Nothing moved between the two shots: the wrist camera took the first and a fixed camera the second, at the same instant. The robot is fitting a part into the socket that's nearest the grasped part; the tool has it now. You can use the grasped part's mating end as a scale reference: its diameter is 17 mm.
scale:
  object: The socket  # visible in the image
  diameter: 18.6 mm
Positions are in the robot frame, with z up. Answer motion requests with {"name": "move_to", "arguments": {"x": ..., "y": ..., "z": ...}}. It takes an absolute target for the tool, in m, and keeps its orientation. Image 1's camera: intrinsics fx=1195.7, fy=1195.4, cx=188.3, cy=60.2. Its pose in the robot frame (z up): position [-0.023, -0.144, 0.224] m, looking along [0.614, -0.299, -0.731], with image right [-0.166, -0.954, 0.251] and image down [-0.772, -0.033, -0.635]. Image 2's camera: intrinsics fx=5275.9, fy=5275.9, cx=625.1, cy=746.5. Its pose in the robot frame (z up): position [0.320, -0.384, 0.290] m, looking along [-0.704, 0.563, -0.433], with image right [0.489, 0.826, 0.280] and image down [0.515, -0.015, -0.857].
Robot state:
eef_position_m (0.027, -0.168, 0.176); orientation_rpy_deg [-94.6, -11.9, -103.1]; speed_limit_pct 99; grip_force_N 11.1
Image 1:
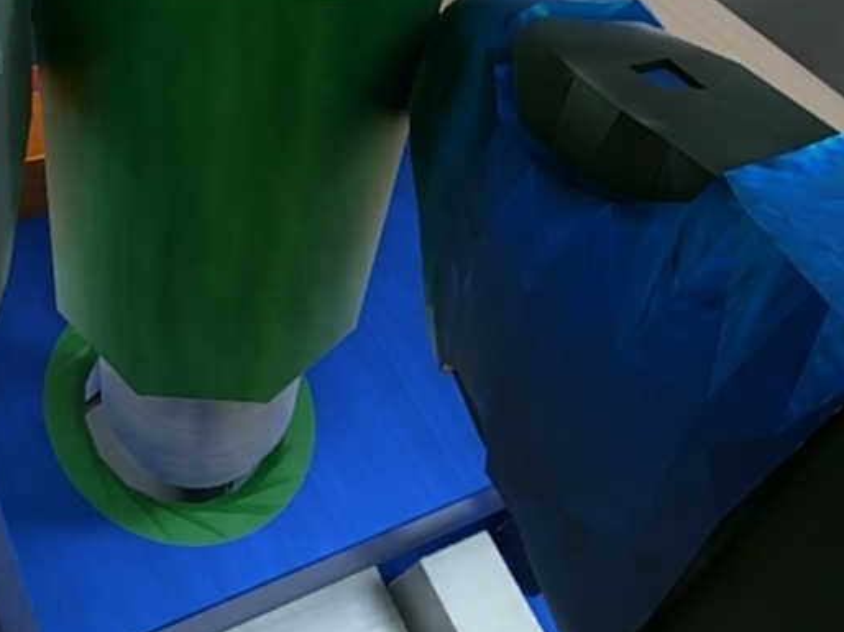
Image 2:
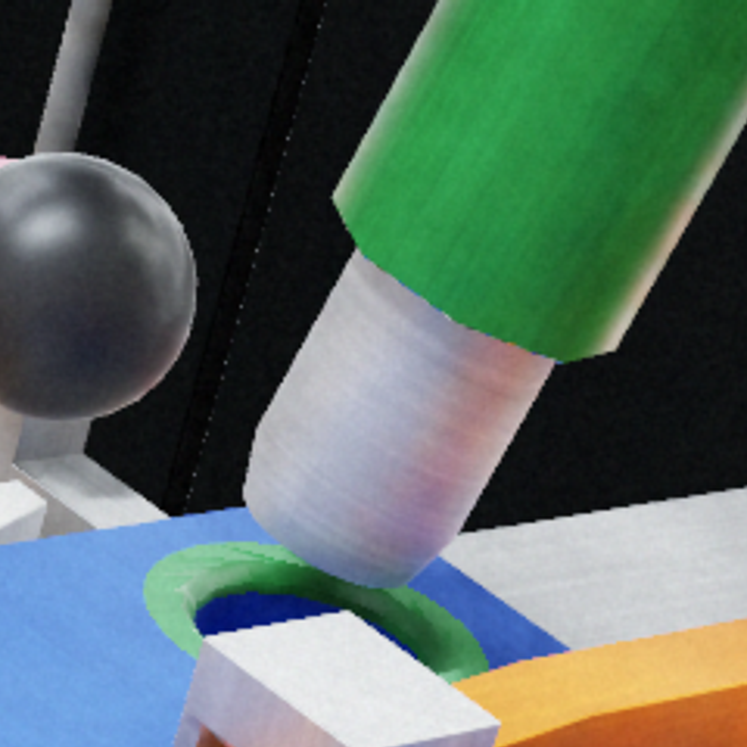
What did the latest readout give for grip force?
11.1 N

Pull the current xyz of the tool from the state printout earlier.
(0.027, -0.168, 0.176)
